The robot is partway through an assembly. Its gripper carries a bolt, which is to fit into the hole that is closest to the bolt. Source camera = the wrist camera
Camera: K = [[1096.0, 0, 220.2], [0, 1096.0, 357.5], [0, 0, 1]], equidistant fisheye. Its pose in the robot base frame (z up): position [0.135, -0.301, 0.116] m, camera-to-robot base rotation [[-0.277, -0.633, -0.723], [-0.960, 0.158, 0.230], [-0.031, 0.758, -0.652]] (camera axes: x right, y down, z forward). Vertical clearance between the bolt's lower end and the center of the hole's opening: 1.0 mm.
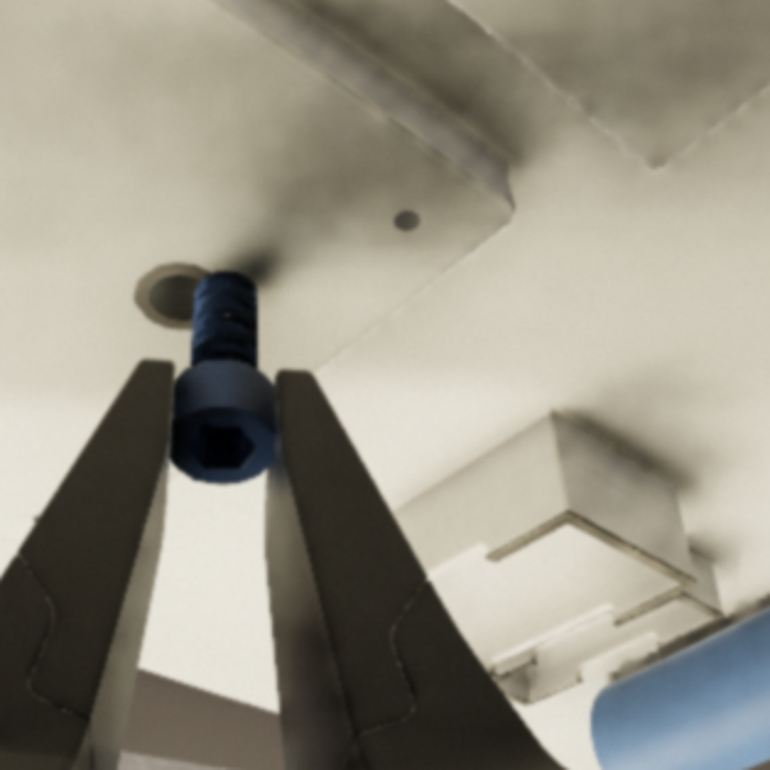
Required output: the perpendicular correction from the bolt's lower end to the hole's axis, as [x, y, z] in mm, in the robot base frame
[-0.5, 6.3, 0.0]
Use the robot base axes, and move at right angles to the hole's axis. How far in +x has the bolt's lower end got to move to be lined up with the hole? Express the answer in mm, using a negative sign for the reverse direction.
-0.5
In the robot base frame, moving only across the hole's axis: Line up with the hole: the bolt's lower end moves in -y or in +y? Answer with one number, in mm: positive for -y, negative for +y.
-6.3
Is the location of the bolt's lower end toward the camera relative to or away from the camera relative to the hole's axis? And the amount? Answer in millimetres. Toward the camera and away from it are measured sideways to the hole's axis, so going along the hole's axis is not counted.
toward, 2.5 mm
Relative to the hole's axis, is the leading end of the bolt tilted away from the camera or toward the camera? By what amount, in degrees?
away, 8°
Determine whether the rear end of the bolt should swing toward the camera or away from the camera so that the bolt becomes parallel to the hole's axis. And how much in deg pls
away, 8°
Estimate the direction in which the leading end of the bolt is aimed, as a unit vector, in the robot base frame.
[-0.13, 0.05, -0.99]
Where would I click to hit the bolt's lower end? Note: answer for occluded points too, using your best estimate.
(225, 292)
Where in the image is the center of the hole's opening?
(181, 298)
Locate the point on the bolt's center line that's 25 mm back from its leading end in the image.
(222, 427)
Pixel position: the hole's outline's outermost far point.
(180, 320)
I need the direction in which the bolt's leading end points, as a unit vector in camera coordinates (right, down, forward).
[0.02, -0.66, 0.75]
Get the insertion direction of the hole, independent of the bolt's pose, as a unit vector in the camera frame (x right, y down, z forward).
[0.03, -0.76, 0.65]
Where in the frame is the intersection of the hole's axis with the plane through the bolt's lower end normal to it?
(181, 303)
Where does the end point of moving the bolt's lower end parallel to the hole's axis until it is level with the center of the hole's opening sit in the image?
(226, 287)
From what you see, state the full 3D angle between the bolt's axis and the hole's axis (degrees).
8°
